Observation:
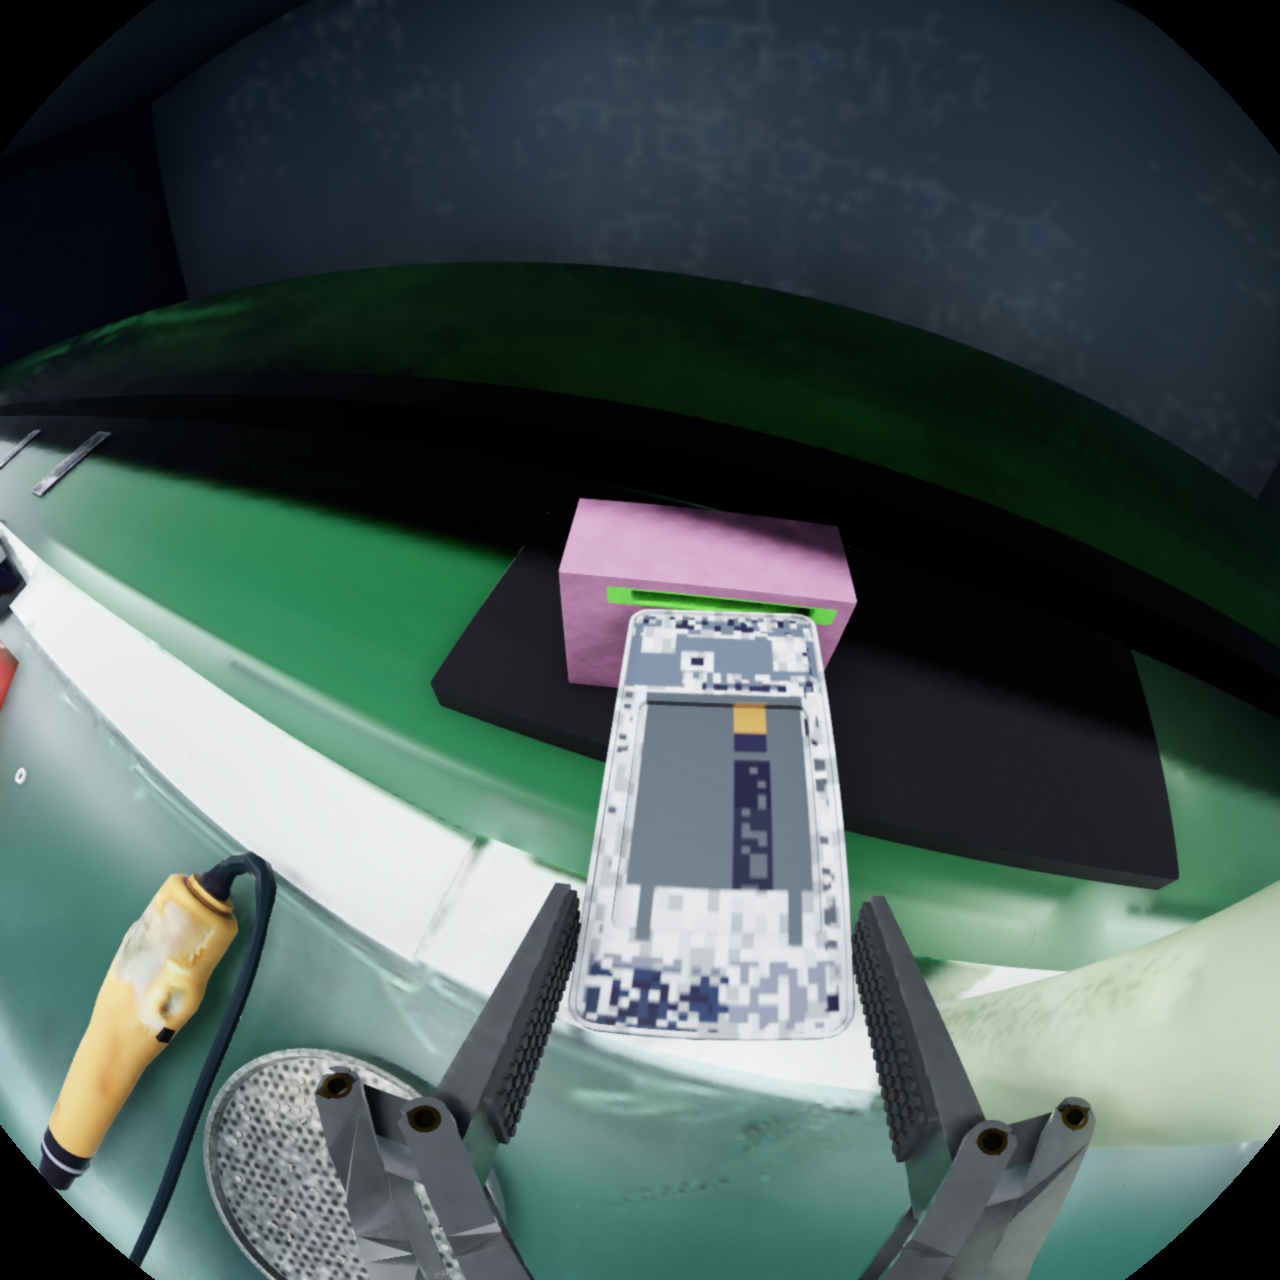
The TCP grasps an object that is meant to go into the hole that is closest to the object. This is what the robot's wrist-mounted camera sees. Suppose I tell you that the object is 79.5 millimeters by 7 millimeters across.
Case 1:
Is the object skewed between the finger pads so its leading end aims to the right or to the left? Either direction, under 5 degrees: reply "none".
none
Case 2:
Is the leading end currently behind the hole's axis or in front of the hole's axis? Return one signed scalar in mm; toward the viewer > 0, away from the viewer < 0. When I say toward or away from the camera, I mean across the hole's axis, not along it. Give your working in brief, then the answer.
Leading end at (723, 616), hole at (723, 605)
Gap along the axis ≈ 2.4 mm
Pushed straight in, it lands at (723, 612)
Its miss has a component of 6.3 px away from the viewer
Scale that way ≈ 1.59 px/mm
Offset = 6.3 / 1.59 = 4.0 mm
Answer: -4.0
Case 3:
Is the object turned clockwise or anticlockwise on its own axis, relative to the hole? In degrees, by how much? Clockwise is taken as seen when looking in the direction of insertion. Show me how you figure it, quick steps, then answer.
Across its leading end, its midline runs from (640, 613) to (805, 619)
Matched to the hole, that would run from (640, 607) to (803, 625)
So it's rolled about 6° anticlockwise
Answer: Anticlockwise, 6 degrees
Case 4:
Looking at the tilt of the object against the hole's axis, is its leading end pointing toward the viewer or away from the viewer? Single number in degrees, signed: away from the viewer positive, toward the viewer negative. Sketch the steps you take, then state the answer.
If it were straight, the object would be seen about 47° from end-on
It's seen about 43° from end-on
Its tail end leans 47 - 43 = 4° toward the viewer, so its leading end points away from the viewer
Answer: 4
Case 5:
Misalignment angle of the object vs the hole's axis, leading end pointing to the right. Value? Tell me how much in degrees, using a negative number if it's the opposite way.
0
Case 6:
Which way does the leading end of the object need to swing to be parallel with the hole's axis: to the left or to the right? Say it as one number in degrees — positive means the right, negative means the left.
0
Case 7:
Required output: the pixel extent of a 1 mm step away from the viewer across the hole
1.6
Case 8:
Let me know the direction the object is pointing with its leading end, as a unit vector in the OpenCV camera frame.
[0.10, -0.71, 0.69]
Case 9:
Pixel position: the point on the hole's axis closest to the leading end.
(723, 610)
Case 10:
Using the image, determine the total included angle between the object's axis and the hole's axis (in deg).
4 degrees
